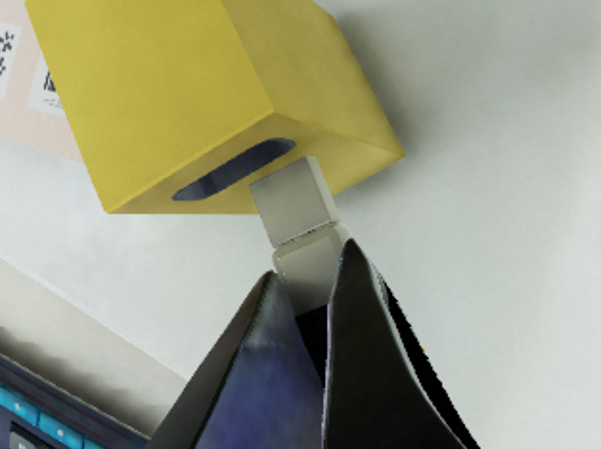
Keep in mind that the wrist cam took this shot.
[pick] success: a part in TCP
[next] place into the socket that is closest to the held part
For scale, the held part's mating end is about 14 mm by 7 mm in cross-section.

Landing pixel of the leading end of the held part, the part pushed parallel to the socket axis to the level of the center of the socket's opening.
(275, 157)

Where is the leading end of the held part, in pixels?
(281, 170)

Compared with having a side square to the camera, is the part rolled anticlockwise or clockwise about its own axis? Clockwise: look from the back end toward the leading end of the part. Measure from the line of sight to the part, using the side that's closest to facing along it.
anticlockwise

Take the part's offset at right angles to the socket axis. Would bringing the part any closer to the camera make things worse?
No

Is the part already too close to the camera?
No

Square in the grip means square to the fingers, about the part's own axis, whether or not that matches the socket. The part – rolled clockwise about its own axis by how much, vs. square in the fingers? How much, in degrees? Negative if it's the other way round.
-1

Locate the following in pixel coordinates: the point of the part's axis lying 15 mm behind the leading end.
(313, 251)

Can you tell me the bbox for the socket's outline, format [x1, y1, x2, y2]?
[169, 138, 297, 199]

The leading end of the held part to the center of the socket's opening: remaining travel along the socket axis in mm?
2.5 mm

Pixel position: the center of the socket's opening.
(234, 171)

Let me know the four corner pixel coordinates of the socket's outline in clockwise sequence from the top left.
(169, 197), (267, 138), (297, 145), (205, 199)

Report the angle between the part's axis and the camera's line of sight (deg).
78

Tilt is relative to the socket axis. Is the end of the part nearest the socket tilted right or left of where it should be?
right

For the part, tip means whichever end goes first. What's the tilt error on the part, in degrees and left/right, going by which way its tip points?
4° right
